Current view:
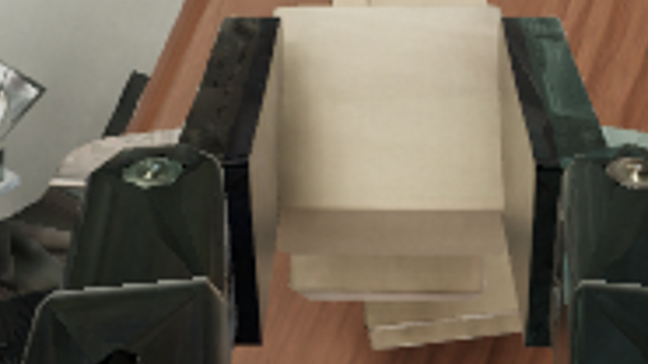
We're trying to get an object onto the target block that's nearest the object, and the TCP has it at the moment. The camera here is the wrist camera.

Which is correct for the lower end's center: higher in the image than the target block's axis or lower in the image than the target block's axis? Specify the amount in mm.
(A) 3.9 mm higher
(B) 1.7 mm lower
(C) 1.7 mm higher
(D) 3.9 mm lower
C
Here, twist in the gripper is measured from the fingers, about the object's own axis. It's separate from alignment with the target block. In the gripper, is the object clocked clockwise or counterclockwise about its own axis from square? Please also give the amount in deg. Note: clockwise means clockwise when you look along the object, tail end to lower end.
Counterclockwise, 0.8°
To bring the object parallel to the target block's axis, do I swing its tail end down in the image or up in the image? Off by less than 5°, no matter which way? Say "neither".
Down
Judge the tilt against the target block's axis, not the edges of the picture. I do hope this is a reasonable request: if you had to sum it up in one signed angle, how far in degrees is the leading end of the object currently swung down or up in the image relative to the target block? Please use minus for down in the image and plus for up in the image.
-18.4°
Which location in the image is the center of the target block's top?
(388, 188)
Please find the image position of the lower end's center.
(388, 154)
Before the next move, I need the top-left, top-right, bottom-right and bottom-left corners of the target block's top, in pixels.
(293, 89), (484, 90), (488, 294), (287, 291)
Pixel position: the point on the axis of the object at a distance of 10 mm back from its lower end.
(388, 116)
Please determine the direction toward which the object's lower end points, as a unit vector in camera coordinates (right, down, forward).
[0.02, 0.56, 0.83]
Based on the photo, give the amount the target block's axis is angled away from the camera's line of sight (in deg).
7.9°
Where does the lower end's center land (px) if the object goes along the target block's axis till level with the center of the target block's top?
(387, 177)
